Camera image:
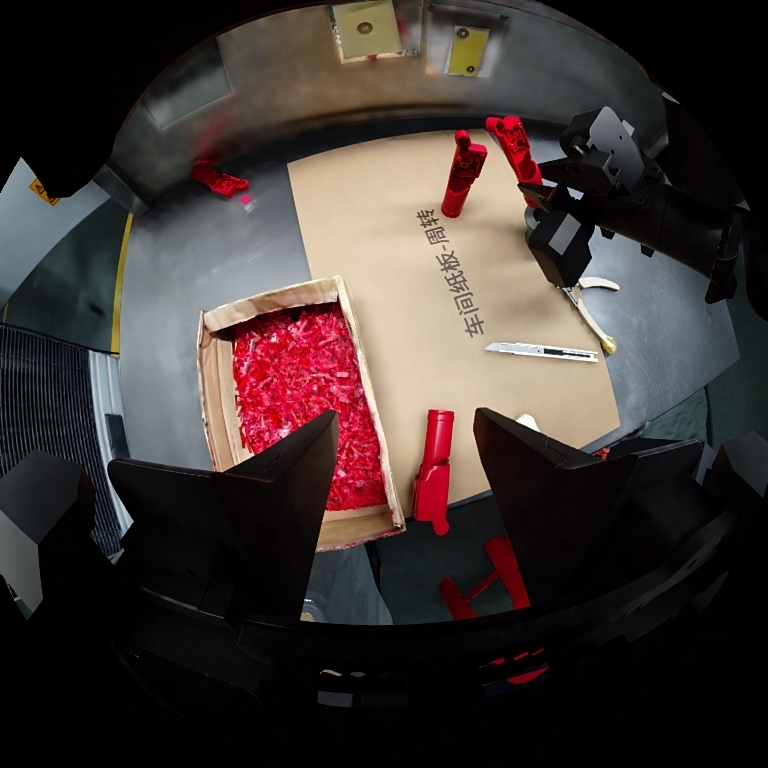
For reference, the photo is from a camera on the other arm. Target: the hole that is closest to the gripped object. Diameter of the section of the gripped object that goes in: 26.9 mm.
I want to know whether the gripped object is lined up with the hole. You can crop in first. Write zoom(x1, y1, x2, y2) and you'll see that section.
zoom(470, 130, 590, 250)
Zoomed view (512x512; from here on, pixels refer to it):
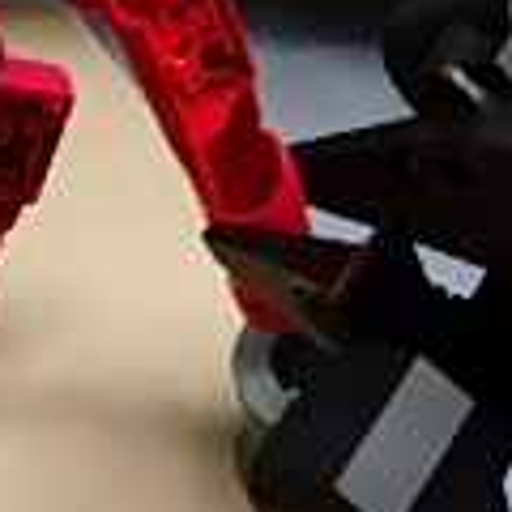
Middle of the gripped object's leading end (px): x=283, y=298
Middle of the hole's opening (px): x=321, y=360
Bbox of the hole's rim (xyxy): [269, 319, 374, 404]
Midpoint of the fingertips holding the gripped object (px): x=236, y=212
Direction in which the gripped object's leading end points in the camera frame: [0.58, 0.12, 0.80]
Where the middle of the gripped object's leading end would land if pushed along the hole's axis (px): x=289, y=329
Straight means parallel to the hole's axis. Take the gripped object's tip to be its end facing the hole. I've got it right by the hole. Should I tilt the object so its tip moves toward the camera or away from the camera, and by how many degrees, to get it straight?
Tip away from the camera, 2°
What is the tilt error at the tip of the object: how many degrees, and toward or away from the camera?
2° toward the camera
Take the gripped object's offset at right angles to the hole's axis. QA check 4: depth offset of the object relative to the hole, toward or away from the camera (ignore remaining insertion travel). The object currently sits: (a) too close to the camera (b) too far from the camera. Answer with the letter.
b
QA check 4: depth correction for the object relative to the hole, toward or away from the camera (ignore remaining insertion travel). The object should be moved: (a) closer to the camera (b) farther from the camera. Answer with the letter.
a
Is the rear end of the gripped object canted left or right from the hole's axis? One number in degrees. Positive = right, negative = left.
-3
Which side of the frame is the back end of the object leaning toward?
Left
